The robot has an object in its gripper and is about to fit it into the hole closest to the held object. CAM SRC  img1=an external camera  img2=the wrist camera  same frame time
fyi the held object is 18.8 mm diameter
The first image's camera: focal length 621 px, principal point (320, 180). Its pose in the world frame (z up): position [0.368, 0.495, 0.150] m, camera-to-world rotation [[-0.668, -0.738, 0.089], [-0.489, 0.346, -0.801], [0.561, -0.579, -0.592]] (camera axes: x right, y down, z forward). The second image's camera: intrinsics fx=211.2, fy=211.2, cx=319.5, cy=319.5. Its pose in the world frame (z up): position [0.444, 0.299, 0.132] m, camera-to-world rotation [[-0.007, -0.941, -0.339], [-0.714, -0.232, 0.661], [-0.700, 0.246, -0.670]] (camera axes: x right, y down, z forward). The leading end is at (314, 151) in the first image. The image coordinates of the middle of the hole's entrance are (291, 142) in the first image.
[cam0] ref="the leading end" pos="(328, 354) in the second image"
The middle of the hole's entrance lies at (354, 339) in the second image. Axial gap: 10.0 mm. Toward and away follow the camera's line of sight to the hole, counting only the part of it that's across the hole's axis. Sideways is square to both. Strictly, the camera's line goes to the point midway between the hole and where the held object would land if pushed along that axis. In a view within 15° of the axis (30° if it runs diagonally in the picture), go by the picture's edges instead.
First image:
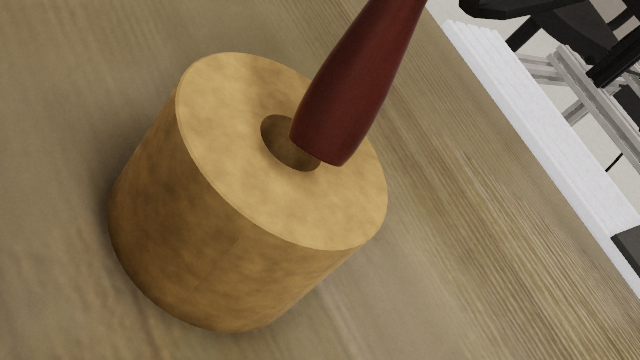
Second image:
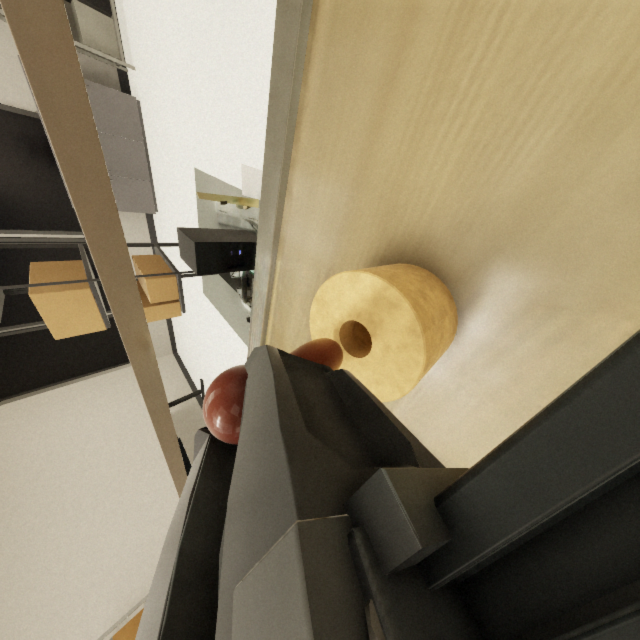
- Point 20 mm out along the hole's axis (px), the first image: (332, 95)
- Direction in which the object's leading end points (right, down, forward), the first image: [-0.49, 0.85, 0.21]
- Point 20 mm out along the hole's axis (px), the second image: (328, 353)
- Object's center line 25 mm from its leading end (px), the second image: (308, 365)
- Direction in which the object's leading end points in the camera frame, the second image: [0.37, -0.04, 0.93]
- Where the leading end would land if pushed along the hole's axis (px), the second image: (340, 347)
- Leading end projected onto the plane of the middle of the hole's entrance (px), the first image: (293, 174)

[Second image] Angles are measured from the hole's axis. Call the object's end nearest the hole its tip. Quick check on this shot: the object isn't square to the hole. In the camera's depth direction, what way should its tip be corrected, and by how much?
Toward the camera, 27°

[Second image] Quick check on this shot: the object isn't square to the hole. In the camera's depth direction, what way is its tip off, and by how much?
Away from the camera, 27°

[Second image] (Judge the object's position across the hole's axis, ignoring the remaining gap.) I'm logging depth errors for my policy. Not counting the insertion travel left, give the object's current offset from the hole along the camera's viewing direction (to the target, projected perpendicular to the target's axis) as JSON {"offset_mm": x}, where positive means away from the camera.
{"offset_mm": 12.1}

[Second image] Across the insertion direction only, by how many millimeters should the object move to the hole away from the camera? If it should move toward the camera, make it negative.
-12.1 mm

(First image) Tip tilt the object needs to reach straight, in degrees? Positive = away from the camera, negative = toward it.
+25°

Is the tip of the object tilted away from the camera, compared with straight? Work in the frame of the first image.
No
